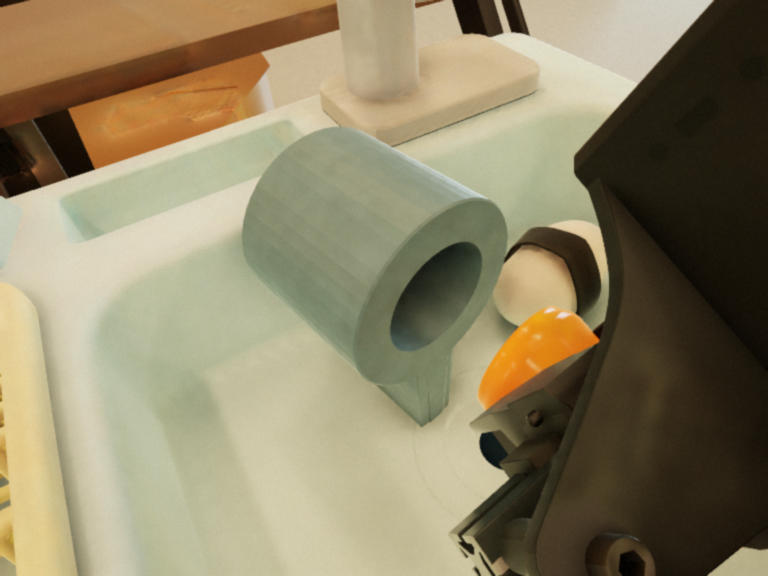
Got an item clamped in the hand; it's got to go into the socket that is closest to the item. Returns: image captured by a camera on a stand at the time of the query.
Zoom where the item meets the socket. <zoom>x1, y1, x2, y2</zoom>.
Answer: <zoom>330, 160, 590, 420</zoom>
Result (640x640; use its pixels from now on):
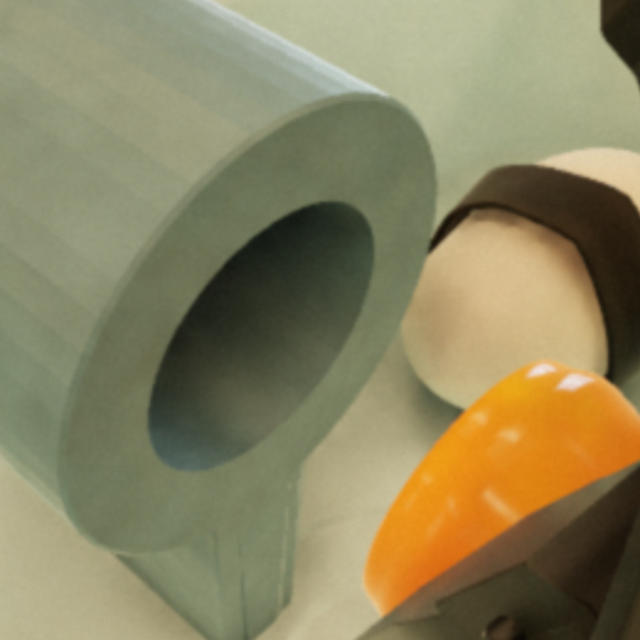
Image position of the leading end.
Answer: (455, 474)
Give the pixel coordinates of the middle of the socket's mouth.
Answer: (266, 340)
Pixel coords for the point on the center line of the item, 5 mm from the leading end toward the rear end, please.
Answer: (495, 505)
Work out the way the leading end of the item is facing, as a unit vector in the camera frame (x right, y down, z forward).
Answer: [-0.67, -0.55, 0.51]
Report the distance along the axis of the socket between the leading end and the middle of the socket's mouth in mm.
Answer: 25 mm
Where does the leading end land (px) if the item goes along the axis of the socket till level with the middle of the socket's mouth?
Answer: (272, 343)
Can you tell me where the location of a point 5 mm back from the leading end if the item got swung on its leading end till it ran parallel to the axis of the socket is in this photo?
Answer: (495, 503)
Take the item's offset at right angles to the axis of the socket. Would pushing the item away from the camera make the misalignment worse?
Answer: Yes
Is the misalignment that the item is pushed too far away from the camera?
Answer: Yes
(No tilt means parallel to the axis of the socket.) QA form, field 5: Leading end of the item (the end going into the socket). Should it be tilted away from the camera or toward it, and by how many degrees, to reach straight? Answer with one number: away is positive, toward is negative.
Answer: 3°
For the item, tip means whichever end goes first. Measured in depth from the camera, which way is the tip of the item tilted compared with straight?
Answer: Toward the camera
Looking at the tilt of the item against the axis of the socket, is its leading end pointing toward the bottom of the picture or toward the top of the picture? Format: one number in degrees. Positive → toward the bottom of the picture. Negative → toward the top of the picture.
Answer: -2
